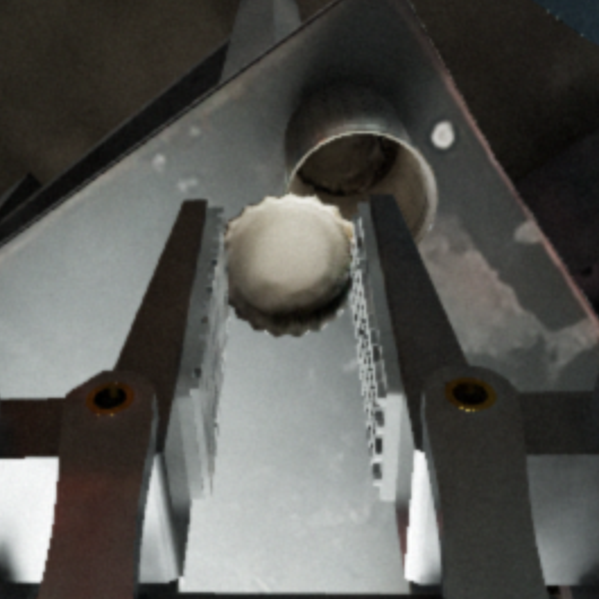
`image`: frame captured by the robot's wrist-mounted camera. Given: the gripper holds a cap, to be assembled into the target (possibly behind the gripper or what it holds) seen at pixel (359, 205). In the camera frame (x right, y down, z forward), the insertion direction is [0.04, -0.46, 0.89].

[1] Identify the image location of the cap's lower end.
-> (289, 257)
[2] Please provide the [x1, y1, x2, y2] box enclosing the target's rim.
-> [284, 132, 435, 272]
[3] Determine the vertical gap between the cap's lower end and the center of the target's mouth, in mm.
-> 42.7
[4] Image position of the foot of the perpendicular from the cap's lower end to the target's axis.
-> (380, 282)
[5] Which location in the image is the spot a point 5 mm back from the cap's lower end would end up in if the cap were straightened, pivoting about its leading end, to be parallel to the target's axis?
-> (290, 268)
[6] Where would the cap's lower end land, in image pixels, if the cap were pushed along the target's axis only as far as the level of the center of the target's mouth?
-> (285, 183)
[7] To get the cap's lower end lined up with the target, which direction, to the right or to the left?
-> Right
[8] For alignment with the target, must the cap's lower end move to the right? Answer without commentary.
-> Yes
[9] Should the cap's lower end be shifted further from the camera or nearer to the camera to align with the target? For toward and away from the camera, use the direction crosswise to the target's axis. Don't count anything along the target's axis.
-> Further
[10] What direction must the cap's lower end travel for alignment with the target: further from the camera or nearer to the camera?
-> Further
